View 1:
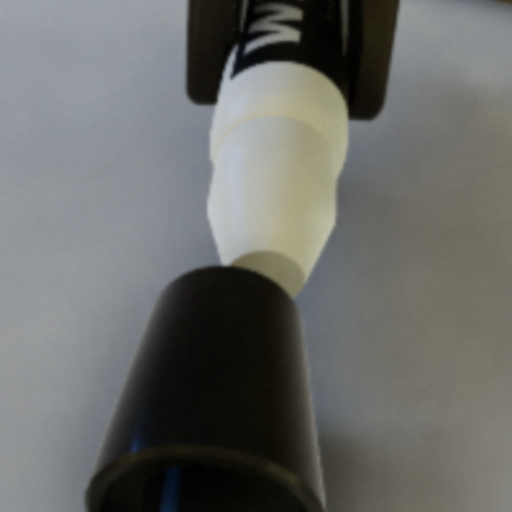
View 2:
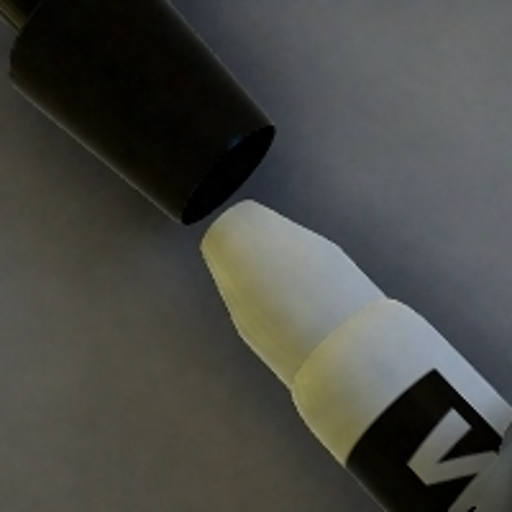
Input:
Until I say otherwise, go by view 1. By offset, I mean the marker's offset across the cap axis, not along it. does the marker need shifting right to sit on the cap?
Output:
no

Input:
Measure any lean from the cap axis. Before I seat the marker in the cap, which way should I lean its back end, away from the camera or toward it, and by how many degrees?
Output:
Away from the camera, by 10 degrees.

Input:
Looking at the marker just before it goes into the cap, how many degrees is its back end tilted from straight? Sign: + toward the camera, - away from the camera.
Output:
+10°

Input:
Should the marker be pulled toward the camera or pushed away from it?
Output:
pushed
